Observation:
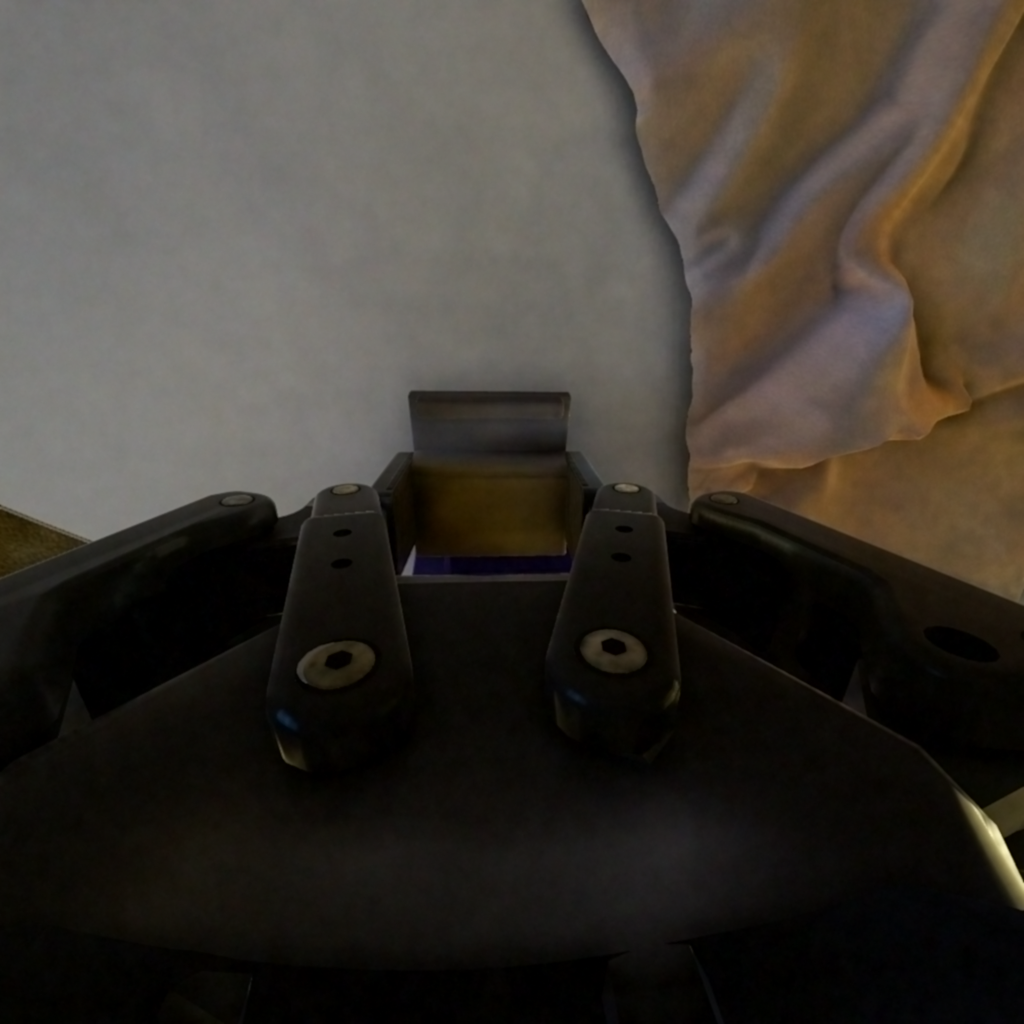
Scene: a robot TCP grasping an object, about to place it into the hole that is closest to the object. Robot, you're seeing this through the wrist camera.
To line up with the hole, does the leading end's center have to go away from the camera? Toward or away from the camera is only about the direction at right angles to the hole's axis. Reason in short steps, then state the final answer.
Leading end at (490, 536), hole at (514, 548)
Gap along the axis ≈ 6.9 mm
Pushed straight in, it lands at (491, 552)
Its miss has a component of 4.6 px toward the camera
Scale that way ≈ 2.27 px/mm
Offset = 4.6 / 2.27 = 2.0 mm
=> Yes

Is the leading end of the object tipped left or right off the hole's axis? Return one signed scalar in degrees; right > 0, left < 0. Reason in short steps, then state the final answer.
Leading end at (490, 536)
30 mm back along its center line: (490, 448)
If it were straight, that would be at (489, 454)
The difference has a component of 1.0 px right
At about 3.8 px/mm, that's 1.0 / 3.8 = 0.3 mm
Its tail end leans asin(0.3 / 30) = 1° that way, so its leading end points left
=> -1

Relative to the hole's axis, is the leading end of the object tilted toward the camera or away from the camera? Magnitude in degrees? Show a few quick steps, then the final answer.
Leading end at (490, 536)
30 mm back along its center line: (490, 448)
If it were straight, that would be at (489, 454)
The difference has a component of 6.0 px away from the camera
At about 2.11 px/mm, that's 6.0 / 2.11 = 2.8 mm
Its tail end leans asin(2.8 / 30) = 5° that way, so its leading end points toward the camera
=> 5° toward

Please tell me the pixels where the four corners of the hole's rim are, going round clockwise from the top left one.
(446, 527), (577, 525), (588, 570), (442, 574)

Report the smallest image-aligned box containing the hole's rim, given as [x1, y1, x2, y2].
[442, 525, 588, 574]

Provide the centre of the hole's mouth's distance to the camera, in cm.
14.6 cm

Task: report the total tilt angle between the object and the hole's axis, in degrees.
5
